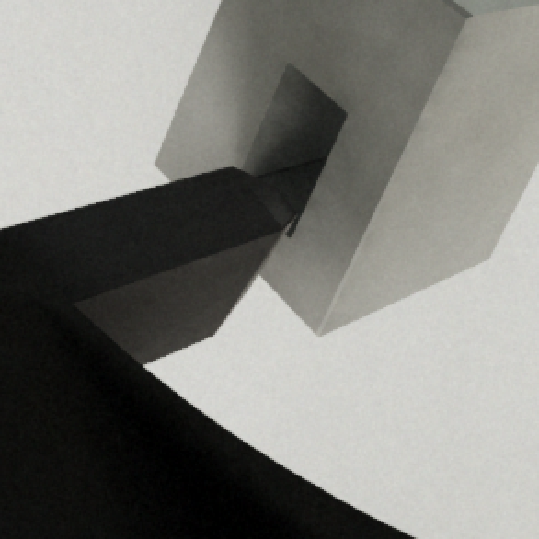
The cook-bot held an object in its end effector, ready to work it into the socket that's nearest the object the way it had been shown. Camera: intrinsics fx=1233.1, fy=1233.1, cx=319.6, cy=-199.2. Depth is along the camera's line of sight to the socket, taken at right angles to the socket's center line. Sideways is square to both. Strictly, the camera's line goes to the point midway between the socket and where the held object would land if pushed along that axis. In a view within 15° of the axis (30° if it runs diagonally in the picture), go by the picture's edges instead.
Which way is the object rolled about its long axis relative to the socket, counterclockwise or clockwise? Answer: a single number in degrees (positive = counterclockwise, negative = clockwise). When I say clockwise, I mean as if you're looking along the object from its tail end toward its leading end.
-8
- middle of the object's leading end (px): (263, 236)
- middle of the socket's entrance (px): (289, 150)
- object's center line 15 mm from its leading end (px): (183, 264)
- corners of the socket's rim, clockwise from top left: (288, 61), (348, 113), (290, 239), (234, 183)
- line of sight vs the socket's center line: 43°
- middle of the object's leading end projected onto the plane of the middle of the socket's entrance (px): (291, 226)
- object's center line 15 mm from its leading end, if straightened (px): (182, 264)
